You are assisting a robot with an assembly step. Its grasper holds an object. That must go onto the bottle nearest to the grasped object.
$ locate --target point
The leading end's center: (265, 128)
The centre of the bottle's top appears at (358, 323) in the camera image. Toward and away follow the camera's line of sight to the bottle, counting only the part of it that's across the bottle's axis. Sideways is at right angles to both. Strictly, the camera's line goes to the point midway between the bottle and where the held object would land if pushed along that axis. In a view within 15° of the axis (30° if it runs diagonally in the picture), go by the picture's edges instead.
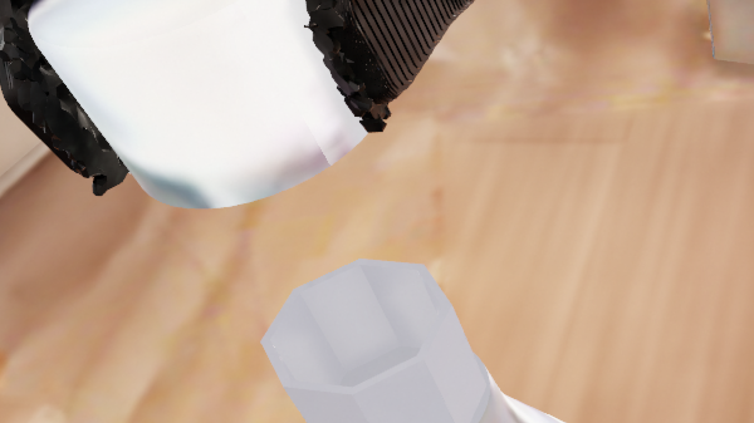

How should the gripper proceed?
Tilt the object's tail end 3° to the right and 3° nearer to the camera, pivoting on its leading end. Move the object 1 mm to the left and 3 mm nearer to the camera. Then slide it straight on.
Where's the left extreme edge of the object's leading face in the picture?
(138, 186)
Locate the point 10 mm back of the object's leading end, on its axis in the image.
(225, 62)
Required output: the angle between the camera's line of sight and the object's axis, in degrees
62
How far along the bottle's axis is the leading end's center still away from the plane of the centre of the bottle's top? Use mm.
34 mm
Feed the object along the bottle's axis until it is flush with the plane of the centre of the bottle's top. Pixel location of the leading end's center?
(358, 308)
